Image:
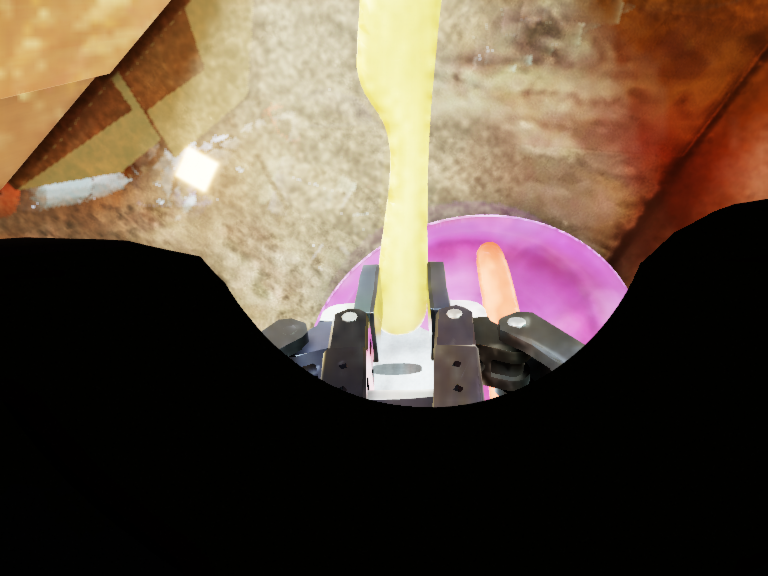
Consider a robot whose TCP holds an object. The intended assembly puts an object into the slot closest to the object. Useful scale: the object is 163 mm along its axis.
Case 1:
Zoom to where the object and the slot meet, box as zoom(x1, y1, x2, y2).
zoom(280, 180, 510, 410)
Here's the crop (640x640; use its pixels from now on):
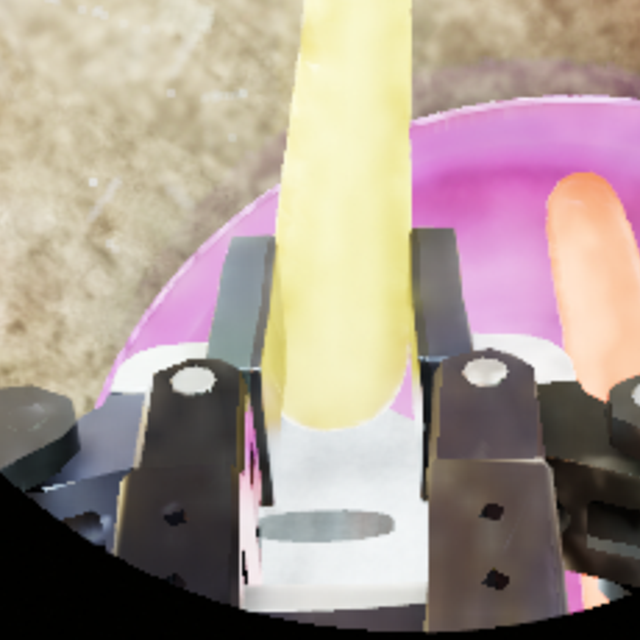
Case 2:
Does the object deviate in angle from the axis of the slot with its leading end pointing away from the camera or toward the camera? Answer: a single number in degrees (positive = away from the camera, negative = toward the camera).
-2
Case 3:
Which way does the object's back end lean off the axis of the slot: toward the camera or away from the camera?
Away
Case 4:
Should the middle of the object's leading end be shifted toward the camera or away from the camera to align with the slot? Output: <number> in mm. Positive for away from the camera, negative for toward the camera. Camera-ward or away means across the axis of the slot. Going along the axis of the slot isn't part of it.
-10
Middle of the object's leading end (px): [334, 427]
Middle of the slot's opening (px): [324, 525]
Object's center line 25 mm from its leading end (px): [335, 315]
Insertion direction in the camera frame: [-0.05, 0.70, 0.71]
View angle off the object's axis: 42°
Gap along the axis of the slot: 13 mm
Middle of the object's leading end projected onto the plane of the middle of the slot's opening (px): [328, 477]
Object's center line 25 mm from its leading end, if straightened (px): [346, 321]
